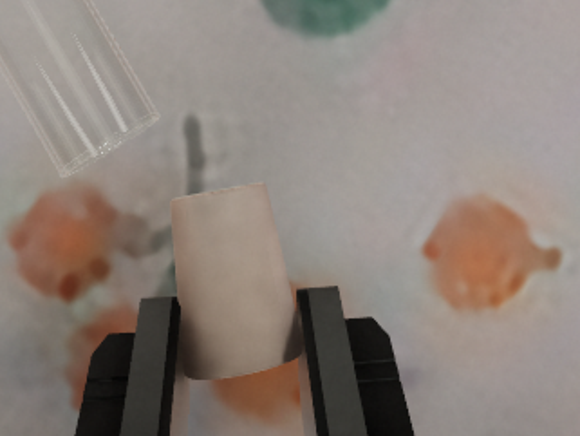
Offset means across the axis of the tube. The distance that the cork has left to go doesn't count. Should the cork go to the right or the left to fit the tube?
It should go to the left.

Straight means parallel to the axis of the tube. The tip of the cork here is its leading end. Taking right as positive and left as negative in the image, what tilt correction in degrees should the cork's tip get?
-22.0°

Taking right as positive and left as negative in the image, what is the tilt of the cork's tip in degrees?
22.0°

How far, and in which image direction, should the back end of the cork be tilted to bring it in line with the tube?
22.0° to the right
